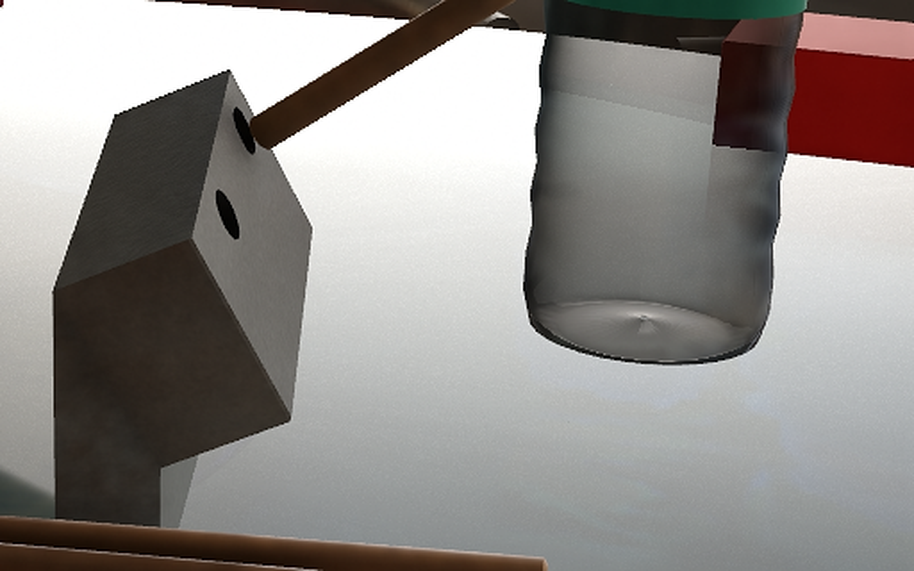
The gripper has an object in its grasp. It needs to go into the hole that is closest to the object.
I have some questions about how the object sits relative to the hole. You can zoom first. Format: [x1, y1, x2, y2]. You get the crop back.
[210, 50, 410, 250]
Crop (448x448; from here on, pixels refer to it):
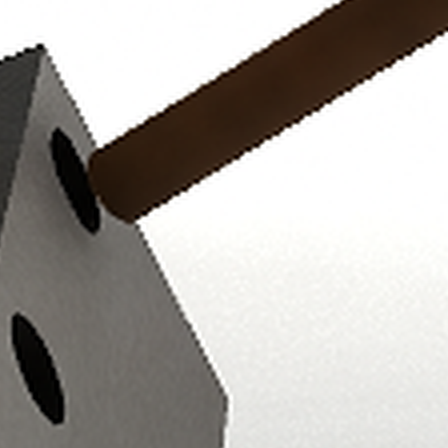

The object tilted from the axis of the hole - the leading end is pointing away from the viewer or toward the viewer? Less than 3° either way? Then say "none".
away

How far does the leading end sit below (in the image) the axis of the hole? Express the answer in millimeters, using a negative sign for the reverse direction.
+2

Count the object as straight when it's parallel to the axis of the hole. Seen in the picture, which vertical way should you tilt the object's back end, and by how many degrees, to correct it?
Down, 9°

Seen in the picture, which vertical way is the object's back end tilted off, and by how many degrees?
Up, 9°
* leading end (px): (107, 190)
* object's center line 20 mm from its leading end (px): (287, 81)
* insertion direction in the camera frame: [-0.92, 0.34, 0.18]
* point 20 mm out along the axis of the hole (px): (284, 99)
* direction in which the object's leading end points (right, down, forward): [-0.81, 0.43, 0.40]
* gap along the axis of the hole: 3 mm
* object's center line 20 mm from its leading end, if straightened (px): (317, 108)
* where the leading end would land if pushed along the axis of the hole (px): (80, 201)
